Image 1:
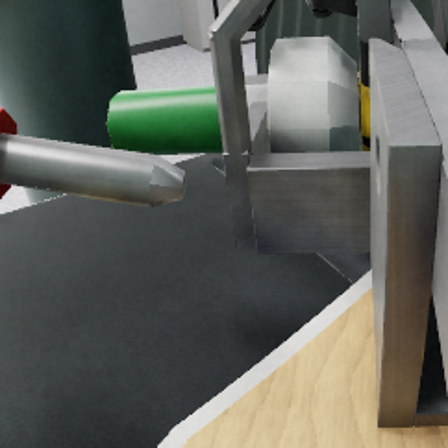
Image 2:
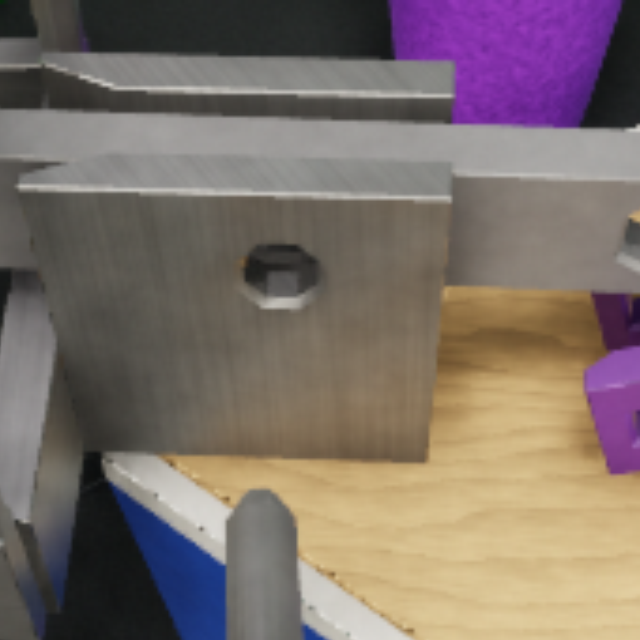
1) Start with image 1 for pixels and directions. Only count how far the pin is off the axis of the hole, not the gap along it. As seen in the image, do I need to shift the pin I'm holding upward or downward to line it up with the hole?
upward

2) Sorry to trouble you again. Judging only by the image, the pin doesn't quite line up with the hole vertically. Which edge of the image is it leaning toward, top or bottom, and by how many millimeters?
Bottom, 2 mm

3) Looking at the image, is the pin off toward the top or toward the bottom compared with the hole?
It's off toward the bottom of the image.

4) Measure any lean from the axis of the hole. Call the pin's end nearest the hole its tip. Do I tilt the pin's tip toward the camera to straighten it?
Yes.

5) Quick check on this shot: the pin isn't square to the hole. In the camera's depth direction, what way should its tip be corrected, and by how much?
Toward the camera, 12°

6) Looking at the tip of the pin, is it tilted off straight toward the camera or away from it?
Away

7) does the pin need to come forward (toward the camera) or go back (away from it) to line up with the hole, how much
forward, 1 mm

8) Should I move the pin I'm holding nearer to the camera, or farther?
I should move it nearer.

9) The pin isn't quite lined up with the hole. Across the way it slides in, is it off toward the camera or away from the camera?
away

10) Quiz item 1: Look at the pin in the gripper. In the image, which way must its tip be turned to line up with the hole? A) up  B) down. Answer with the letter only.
A

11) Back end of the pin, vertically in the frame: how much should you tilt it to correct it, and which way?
9°, down
